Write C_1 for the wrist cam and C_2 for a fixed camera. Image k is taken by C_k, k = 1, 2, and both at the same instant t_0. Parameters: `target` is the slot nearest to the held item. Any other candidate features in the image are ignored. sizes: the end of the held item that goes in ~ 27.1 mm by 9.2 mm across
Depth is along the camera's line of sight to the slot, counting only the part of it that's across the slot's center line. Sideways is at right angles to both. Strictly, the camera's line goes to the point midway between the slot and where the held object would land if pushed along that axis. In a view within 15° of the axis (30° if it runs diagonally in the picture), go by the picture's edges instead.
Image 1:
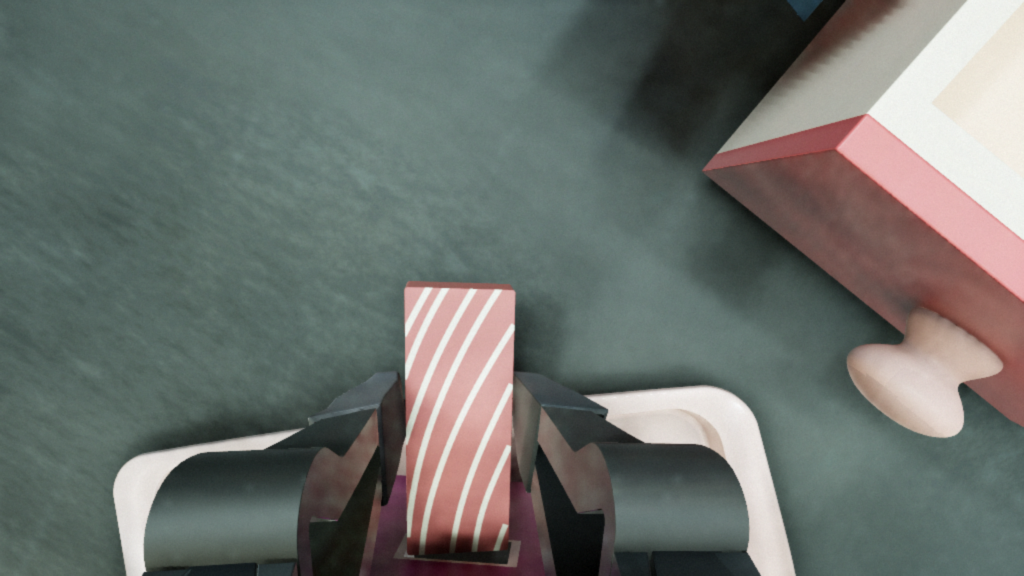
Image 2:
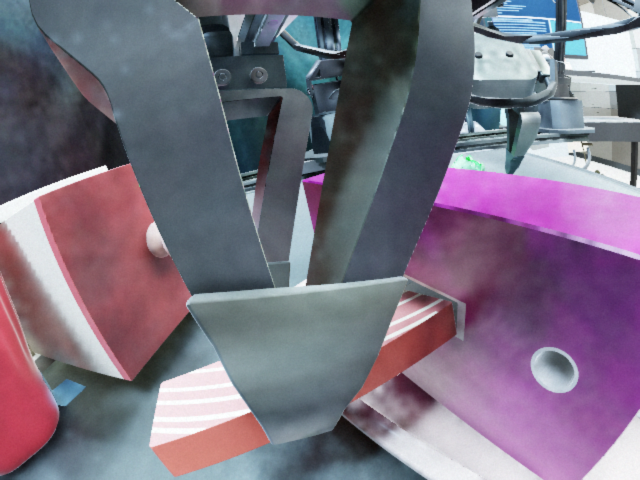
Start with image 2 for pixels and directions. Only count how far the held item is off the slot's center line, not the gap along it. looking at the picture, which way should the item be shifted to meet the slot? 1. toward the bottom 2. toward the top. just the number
2
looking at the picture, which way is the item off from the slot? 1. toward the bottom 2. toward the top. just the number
1
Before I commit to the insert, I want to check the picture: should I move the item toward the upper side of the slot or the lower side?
Move it toward the upper side in the picture.
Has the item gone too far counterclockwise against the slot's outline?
Yes
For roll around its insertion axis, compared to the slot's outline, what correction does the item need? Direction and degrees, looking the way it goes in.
Clockwise 13°
